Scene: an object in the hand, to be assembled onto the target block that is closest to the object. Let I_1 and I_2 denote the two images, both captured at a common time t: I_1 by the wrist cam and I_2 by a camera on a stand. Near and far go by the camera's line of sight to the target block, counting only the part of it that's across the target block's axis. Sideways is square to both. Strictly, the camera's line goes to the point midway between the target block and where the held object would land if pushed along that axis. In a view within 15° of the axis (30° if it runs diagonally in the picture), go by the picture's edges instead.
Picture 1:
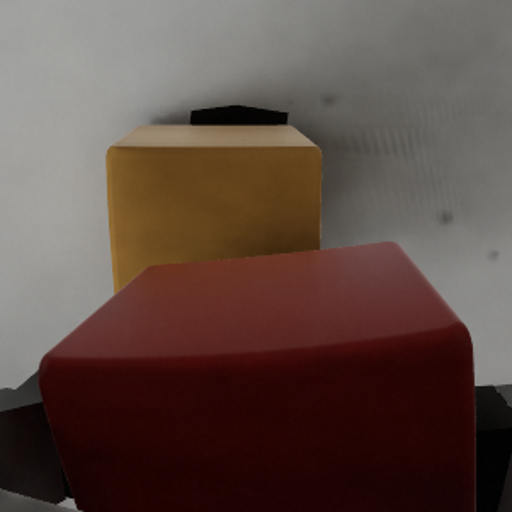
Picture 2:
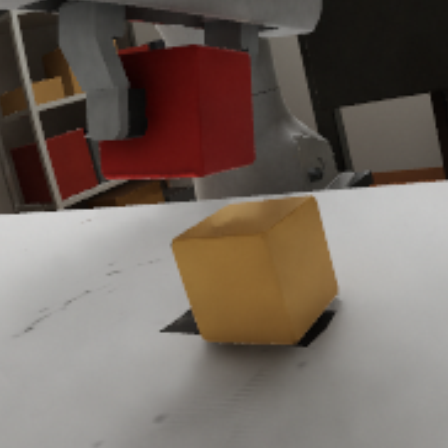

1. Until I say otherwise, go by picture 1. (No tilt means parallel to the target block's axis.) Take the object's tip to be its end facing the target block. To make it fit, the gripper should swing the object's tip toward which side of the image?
Left
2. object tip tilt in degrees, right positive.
8
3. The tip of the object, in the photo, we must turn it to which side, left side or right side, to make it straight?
left
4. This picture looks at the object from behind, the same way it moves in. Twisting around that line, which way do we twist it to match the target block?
Clockwise.
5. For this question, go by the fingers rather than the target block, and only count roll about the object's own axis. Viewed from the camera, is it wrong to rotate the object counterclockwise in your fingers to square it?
Yes
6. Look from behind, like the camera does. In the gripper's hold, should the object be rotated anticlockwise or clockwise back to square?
It should be rotated clockwise by 10 degrees.
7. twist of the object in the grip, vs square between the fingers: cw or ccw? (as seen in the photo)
ccw
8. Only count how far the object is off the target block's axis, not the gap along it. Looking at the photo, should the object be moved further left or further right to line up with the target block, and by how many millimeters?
Further left, 11 mm
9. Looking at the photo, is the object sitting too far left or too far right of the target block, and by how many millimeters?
Too far right, 11 mm
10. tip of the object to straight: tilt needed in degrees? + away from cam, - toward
-7°
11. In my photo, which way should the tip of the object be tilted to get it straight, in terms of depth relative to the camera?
Toward the camera
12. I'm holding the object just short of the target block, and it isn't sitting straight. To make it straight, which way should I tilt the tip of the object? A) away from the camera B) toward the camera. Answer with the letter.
B
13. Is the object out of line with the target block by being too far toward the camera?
No
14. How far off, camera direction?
17 mm too far from the camera.
